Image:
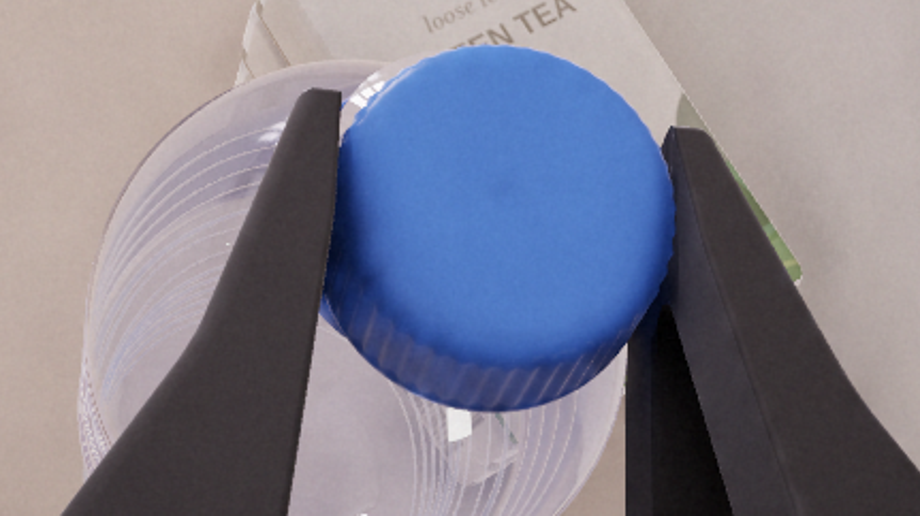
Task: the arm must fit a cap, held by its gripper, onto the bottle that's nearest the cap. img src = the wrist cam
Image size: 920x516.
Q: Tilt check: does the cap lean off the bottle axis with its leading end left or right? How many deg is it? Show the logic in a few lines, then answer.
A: Leading end at (483, 248)
10 mm back along its center line: (502, 207)
If it were straight, that would be at (512, 213)
The difference has a component of 10.3 px left
At about 11.78 px/mm, that's 10.3 / 11.78 = 0.9 mm
Its top leans asin(0.9 / 10) = 5° that way, so its leading end points right
Answer: 5 degrees right

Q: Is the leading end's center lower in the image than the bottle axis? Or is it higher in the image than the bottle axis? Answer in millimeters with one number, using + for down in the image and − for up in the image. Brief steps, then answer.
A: Leading end at (483, 248), bottle at (462, 175)
Gap along the axis ≈ 5.8 mm
Pushed straight on, it lands at (468, 267)
Its miss has a component of 92.1 px down in the image
Scale that way ≈ 10.28 px/mm
Offset = 92.1 / 10.28 = 9.0 mm
Answer: +9.0

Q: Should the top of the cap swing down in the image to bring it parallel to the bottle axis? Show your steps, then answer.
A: Leading end at (483, 248)
10 mm back along its center line: (502, 207)
If it were straight, that would be at (512, 213)
The difference has a component of 5.4 px up in the image
At about 11.51 px/mm, that's 5.4 / 11.51 = 0.5 mm
Its top leans asin(0.5 / 10) = 3° that way, so its leading end points down in the image
Answer: yes

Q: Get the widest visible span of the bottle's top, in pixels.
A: 274

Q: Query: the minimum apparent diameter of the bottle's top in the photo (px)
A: 248

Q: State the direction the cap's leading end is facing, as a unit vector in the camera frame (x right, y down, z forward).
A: [-0.12, 0.41, 0.91]

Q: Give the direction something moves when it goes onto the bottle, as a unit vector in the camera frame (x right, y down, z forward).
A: [-0.20, 0.36, 0.91]
